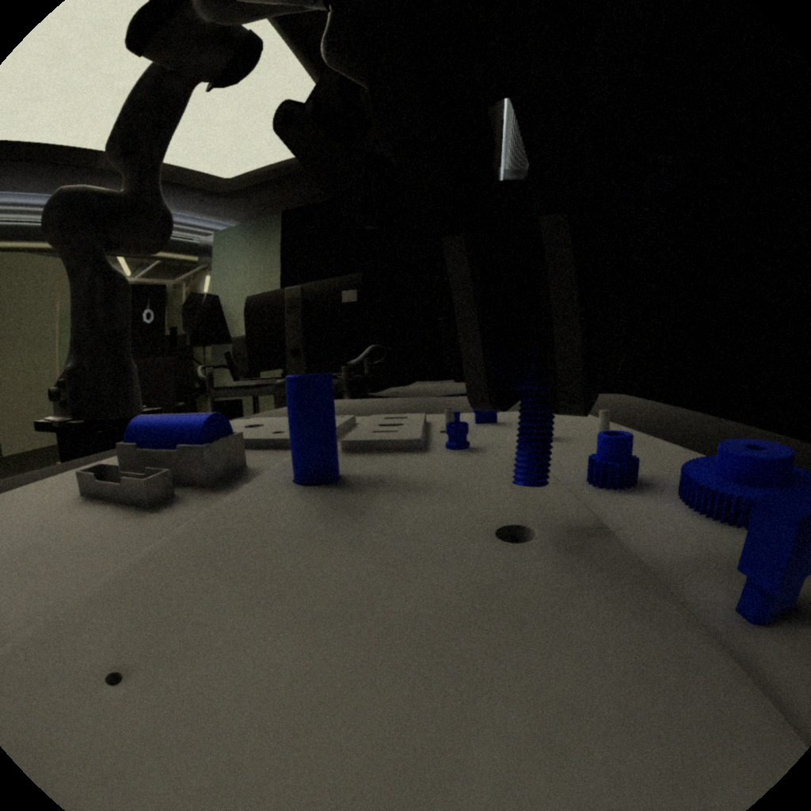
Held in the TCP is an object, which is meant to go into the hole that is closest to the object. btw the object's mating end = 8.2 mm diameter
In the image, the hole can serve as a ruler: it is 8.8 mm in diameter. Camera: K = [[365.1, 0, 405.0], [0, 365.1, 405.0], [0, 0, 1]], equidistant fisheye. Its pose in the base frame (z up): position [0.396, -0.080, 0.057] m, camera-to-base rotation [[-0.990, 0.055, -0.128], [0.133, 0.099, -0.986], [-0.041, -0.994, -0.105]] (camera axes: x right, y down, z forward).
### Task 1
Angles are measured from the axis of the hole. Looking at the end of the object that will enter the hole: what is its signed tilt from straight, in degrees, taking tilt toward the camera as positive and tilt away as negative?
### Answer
10°
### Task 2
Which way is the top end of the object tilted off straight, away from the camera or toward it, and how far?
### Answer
Away from the camera, 10 degrees
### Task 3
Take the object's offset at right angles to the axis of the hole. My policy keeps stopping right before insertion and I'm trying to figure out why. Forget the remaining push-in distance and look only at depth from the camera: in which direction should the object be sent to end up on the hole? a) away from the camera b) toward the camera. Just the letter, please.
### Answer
b
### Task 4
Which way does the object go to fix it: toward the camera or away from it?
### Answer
Toward the camera, 2.5 mm.
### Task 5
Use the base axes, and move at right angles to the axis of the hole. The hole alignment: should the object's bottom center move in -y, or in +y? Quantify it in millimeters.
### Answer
1.1 mm +y
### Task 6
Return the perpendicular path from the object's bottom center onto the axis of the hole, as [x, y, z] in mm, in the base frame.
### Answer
[3.4, 1.1, 0.0]
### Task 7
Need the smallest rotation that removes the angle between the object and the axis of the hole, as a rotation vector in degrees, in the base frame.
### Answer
[-7, 8, 0]
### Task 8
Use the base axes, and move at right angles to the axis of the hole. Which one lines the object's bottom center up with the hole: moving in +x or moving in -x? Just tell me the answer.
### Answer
+x
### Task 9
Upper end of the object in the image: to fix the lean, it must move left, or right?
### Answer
left
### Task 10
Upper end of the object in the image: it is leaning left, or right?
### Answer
right
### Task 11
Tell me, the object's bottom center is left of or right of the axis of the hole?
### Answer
Right
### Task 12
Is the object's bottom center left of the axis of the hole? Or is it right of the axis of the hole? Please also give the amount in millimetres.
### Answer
2.5 mm right
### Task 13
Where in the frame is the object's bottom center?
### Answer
[530, 483]
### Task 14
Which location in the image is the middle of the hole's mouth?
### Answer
[515, 533]
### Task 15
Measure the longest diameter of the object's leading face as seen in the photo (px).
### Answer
37
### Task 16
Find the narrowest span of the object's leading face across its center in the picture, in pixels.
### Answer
6
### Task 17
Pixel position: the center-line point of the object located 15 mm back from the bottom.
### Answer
[536, 415]
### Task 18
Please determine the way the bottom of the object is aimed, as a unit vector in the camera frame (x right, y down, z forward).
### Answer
[-0.08, 1.00, -0.03]
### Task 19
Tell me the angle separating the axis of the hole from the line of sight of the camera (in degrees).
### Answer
64
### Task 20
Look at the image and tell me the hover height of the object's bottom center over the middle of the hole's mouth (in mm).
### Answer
10.8
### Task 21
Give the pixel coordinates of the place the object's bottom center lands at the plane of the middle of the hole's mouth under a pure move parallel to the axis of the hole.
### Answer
[527, 528]
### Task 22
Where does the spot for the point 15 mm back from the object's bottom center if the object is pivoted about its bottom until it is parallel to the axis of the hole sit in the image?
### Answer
[531, 415]
